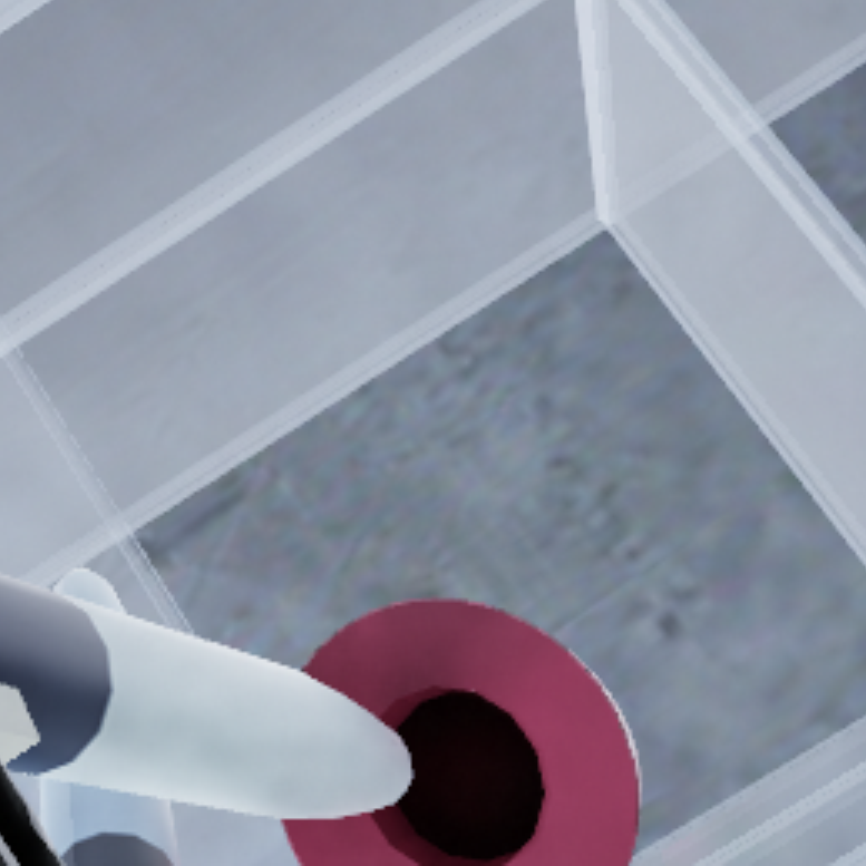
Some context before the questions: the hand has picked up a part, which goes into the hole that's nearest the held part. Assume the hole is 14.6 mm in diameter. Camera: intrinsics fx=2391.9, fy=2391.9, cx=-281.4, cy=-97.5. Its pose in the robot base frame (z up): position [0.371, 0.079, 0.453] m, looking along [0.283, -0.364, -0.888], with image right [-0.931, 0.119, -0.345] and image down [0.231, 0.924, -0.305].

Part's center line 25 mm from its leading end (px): [296, 746]
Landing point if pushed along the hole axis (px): [397, 771]
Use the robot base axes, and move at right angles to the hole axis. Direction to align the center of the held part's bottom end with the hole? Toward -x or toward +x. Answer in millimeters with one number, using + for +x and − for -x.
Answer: -4
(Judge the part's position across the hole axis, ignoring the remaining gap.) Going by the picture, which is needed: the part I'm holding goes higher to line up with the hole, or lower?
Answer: lower
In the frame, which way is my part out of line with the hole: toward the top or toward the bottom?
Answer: top
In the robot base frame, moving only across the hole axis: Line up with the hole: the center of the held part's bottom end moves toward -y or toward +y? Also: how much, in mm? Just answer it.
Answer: 1 mm +y
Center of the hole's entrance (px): [450, 780]
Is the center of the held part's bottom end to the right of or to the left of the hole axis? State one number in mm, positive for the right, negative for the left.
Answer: -4
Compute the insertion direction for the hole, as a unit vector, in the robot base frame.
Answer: [0.00, 0.00, -1.00]
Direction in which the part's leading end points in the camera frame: [0.52, 0.36, 0.78]
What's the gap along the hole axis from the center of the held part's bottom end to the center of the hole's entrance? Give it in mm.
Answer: Hard to tell from nearly end-on: about 0 to 12 mm. A side view would help.
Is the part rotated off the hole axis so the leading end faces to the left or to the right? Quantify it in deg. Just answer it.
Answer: 11° right
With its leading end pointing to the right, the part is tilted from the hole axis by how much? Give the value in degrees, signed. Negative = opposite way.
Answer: +11
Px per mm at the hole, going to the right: 12.7
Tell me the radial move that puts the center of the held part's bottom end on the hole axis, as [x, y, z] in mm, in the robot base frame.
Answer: [-4.1, 1.1, 0.0]
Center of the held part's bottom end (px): [397, 771]
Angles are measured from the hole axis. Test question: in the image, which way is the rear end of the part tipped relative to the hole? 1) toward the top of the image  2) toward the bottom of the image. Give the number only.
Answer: 1
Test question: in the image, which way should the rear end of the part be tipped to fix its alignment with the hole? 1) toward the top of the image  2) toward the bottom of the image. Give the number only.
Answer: 2
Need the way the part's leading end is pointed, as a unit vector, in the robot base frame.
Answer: [-0.18, 0.11, -0.98]
